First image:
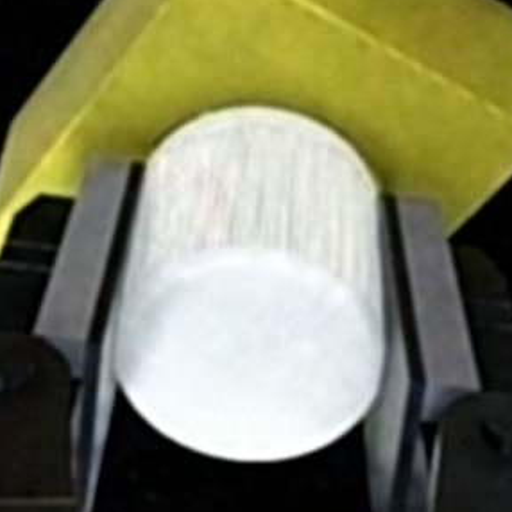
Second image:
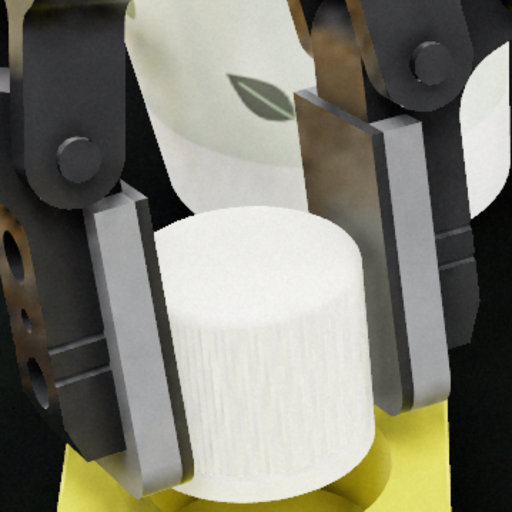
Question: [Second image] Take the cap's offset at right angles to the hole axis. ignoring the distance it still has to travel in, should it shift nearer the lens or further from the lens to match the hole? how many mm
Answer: nearer the lens, 1.8 mm
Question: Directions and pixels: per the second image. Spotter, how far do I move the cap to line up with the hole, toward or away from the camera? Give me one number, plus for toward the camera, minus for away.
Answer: +1.8 mm
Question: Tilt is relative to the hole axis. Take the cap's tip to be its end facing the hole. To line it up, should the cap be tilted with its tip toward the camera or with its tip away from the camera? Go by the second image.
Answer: Tilt it 5° with its tip away from the camera.
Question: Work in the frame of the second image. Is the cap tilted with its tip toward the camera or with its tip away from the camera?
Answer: It's tilted 5° with its tip toward the camera.
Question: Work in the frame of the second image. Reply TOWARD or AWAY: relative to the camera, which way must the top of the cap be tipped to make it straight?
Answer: TOWARD
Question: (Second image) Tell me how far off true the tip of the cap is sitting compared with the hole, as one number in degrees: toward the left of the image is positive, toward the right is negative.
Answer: -3°
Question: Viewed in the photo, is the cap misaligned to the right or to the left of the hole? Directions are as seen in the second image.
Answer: Left
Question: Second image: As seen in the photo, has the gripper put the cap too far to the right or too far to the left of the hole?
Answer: It has put it too far to the left.
